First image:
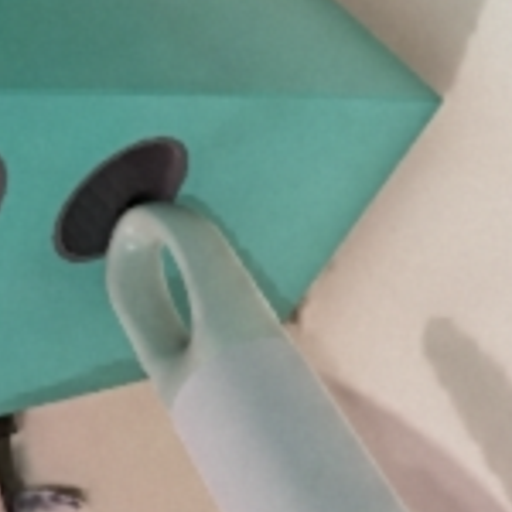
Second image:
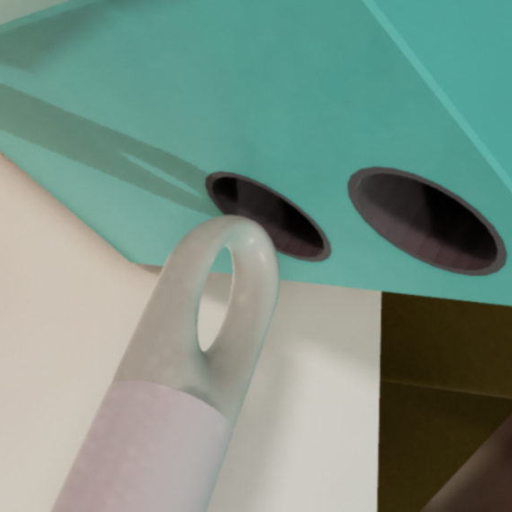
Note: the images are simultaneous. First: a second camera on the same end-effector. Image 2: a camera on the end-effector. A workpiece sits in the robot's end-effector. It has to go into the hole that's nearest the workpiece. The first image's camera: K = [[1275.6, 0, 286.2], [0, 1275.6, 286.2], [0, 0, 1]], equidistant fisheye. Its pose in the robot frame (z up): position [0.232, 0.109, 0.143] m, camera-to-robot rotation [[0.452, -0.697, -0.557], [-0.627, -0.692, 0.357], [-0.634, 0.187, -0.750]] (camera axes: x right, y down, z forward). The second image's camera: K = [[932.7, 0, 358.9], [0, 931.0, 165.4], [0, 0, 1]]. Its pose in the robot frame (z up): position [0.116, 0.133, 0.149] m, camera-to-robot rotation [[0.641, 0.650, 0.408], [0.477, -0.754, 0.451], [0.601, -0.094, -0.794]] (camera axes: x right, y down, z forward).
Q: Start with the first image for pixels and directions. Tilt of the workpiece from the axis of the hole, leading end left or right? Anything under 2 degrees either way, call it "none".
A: Right

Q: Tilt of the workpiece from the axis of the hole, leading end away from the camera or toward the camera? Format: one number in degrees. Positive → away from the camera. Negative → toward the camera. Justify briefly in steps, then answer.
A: If it were straight, the workpiece would be seen about 62° from end-on
It's seen about 47° from end-on
Its rear end leans 62 - 47 = 15° toward the camera, so its leading end points away from the camera
Final answer: 15

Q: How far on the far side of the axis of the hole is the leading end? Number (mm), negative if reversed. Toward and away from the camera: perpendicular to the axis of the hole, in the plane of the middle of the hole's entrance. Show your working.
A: The first image: leading end at (137, 221), hole at (122, 201)
The second image: leading end at (245, 224), hole at (267, 218)
Let g be the gap along the axis, d the offset away from the first image's camera, and s the offset to the right in the first image
s ≈ -0.2 mm
In the first image it looks 2.6 mm out along the axis: 0.87 g + 0.49 d = 2.6
In the second image it looks -1.8 mm across the axis (right is positive): -0.9 d + 0.44 s = -1.8
Solving: g = 1.9 mm, d = 1.9 mm
Final answer: 1.9

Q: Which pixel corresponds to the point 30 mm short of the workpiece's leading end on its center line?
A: (264, 432)

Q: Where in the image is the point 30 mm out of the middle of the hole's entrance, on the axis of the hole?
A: (307, 411)

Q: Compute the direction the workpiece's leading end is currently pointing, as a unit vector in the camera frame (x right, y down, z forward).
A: [-0.45, -0.66, 0.60]

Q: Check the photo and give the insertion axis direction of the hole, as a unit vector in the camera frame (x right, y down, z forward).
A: [-0.63, -0.69, 0.36]

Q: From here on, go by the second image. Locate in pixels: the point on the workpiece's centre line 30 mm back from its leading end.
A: (150, 463)

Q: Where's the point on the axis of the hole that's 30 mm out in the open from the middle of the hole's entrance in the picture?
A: (119, 444)

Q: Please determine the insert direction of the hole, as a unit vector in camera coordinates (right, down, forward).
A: [0.47, -0.76, 0.45]

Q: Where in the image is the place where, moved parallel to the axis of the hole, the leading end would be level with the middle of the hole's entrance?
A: (254, 211)

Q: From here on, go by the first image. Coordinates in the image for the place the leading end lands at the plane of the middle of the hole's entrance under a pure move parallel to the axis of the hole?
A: (126, 209)

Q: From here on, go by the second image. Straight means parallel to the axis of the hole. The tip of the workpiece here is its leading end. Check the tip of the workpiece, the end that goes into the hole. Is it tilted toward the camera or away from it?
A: Away from it

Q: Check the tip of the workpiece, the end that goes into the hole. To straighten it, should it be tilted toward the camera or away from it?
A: Toward the camera
